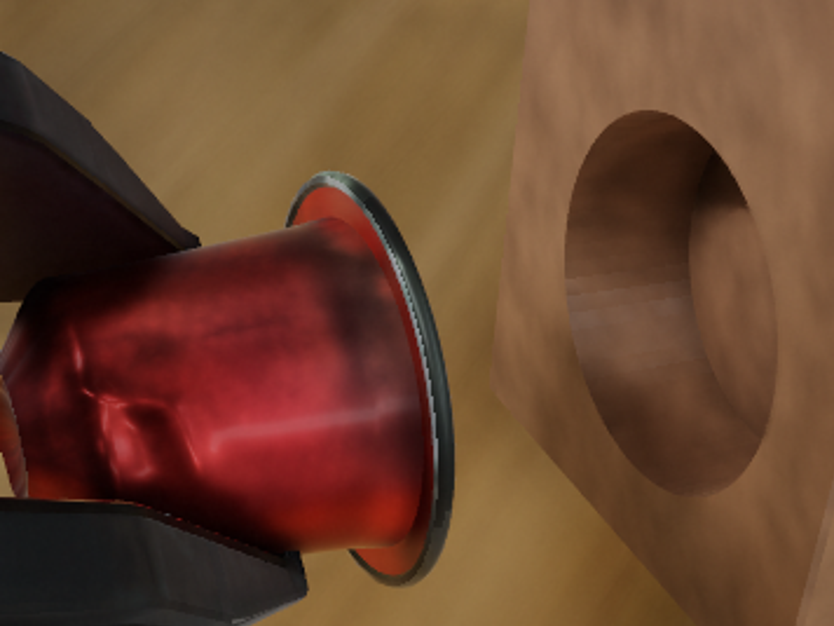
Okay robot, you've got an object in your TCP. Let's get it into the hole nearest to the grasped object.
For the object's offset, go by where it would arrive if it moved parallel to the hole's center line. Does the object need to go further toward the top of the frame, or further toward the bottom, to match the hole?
Further toward the top
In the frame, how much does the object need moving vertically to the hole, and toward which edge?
2 mm, toward the top edge
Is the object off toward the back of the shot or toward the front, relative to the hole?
Toward the back
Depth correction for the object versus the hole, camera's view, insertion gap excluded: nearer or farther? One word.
nearer
